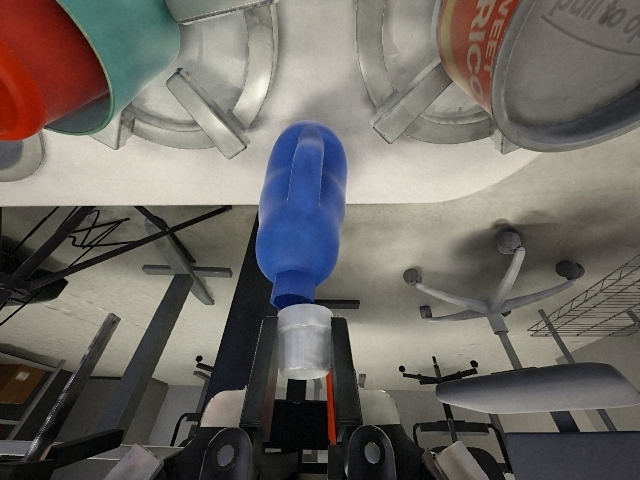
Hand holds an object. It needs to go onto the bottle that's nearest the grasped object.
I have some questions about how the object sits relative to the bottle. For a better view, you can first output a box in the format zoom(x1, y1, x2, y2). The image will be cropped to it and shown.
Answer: zoom(220, 230, 370, 380)
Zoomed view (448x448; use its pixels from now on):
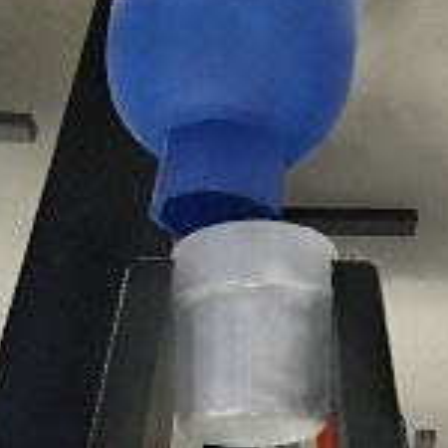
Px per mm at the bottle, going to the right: 6.8
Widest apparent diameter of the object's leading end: 166 px
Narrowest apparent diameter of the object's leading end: 70 px
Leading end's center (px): (255, 255)
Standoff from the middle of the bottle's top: 3.4 mm
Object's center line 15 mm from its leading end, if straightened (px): (247, 361)
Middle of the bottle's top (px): (215, 218)
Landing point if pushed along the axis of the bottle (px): (256, 234)
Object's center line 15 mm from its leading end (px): (253, 361)
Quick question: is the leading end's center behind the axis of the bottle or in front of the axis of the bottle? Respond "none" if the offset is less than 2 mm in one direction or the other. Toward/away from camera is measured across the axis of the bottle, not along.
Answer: Behind
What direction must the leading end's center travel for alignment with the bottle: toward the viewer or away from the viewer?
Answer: Toward
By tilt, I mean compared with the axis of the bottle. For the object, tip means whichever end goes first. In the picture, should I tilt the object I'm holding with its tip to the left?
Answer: No
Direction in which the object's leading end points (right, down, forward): [-0.02, -0.75, 0.66]
